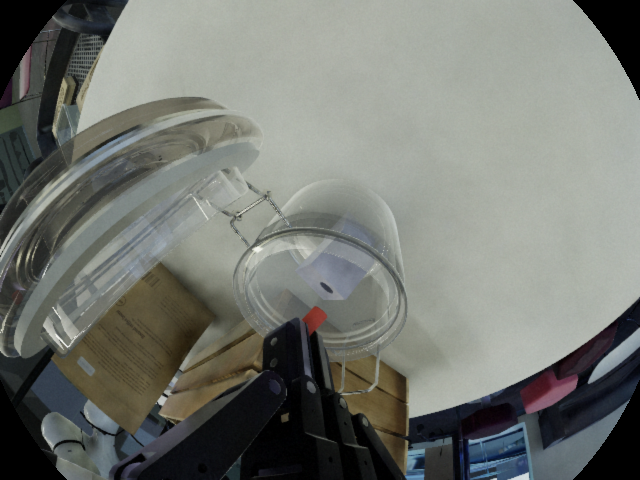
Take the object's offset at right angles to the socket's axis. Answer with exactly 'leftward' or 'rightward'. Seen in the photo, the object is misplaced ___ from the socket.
rightward
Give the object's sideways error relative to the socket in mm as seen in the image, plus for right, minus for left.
+6.5 mm
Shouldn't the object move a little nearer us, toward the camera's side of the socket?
No
